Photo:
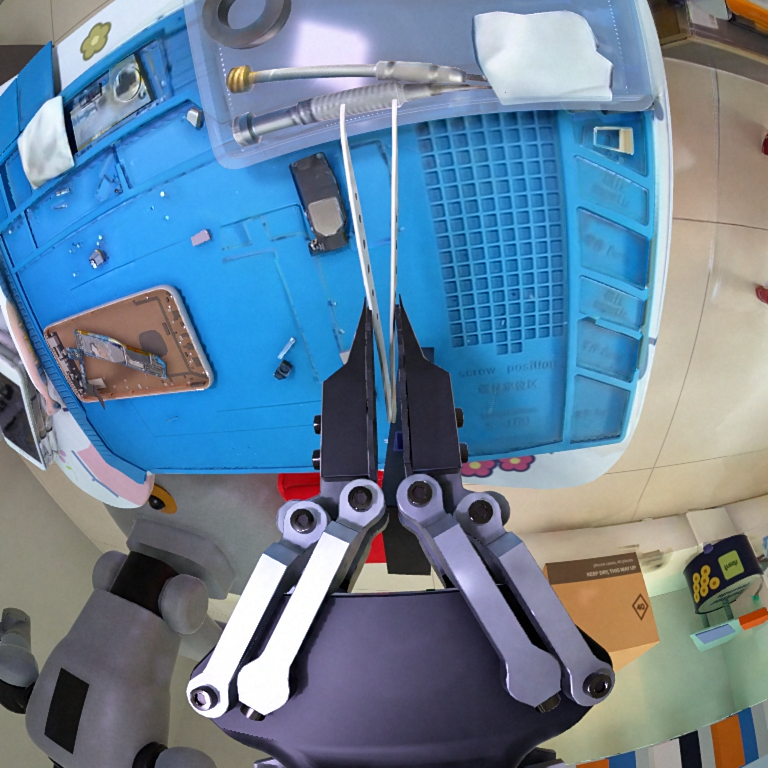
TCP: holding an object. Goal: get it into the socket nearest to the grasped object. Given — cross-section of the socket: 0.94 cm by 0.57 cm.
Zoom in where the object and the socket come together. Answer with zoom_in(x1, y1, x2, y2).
zoom_in(340, 340, 470, 470)
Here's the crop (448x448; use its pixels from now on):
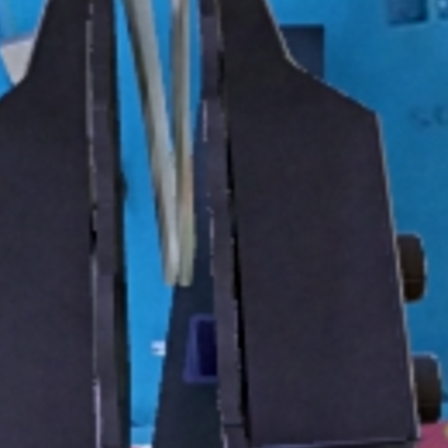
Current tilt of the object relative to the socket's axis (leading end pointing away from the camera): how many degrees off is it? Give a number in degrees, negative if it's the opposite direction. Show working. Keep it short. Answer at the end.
Leading end at (179, 264)
30 mm back along its center line: (161, 27)
If it were straight, that would be at (161, 29)
The difference has a component of 2.8 px away from the camera
At about 5.03 px/mm, that's 2.8 / 5.03 = 0.6 mm
Its tail end leans asin(0.6 / 30) = 1° that way, so its leading end points toward the camera
Answer: -1
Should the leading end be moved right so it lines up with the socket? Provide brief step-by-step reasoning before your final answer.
Leading end at (179, 264), socket at (217, 348)
Gap along the axis ≈ 11.7 mm
Pushed straight in, it lands at (185, 341)
Its miss has a component of 31.2 px left
Scale that way ≈ 8.61 px/mm
Offset = 31.2 / 8.61 = 3.6 mm
Answer: yes
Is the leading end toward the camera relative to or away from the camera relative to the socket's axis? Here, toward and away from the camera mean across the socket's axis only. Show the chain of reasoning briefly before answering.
Leading end at (179, 264), socket at (217, 348)
Gap along the axis ≈ 11.7 mm
Pushed straight in, it lands at (185, 341)
Its miss has a component of 8.9 px away from the camera
Scale that way ≈ 5.88 px/mm
Offset = 8.9 / 5.88 = 1.5 mm
Answer: away
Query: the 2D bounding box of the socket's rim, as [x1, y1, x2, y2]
[189, 320, 243, 377]
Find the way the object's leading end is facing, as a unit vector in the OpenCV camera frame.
[0.07, 0.83, 0.56]
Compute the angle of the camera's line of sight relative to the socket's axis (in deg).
47°
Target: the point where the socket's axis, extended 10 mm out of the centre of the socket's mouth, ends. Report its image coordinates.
(213, 283)
